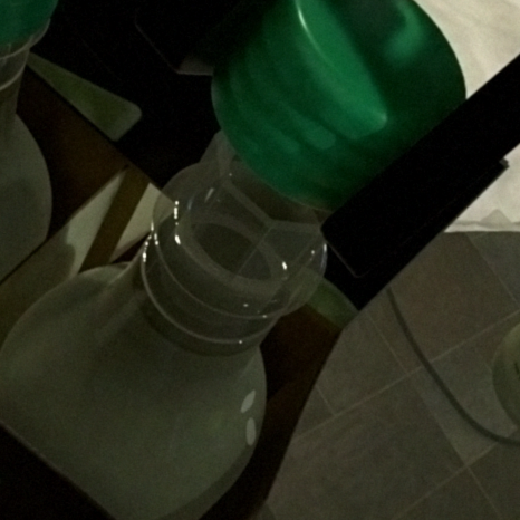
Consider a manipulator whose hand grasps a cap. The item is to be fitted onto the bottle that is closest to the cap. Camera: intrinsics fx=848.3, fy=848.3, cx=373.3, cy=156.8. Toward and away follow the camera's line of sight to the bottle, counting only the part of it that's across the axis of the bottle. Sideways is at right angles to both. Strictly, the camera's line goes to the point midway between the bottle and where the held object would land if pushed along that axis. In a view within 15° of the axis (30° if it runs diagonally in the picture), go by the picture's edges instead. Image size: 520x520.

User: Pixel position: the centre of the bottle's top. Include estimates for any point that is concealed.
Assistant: (288, 170)
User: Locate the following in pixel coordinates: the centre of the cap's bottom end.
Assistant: (303, 125)
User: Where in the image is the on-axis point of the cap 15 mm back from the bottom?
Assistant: (374, 48)
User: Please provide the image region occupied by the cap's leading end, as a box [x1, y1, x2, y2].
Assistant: [207, 43, 388, 216]
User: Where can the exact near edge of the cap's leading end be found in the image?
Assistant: (261, 186)
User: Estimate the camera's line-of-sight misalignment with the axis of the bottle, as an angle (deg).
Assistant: 45.9°
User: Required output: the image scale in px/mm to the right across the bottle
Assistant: 7.8
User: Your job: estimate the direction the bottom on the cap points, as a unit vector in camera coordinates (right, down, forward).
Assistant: [-0.58, 0.56, 0.60]
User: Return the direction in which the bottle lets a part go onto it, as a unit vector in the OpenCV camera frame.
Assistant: [-0.47, 0.60, 0.64]
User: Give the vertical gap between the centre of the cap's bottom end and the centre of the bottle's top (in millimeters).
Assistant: 8.3 mm
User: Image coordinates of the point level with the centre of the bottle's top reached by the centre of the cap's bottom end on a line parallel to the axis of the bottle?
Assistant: (276, 166)
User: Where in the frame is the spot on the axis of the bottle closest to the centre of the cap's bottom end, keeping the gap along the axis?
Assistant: (315, 130)
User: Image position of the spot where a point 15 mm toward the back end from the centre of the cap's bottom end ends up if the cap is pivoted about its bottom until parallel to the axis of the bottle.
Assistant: (360, 41)
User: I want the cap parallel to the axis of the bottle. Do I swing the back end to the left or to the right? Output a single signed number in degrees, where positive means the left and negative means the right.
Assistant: 6.7
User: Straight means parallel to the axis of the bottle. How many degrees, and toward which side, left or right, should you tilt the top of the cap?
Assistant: 6.7 degrees, left
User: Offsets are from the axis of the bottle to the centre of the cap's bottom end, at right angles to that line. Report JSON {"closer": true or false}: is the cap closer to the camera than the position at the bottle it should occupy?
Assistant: {"closer": true}
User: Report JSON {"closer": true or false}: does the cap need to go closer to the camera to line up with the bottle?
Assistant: {"closer": false}
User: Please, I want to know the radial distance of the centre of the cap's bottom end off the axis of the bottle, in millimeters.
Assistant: 1.7 mm
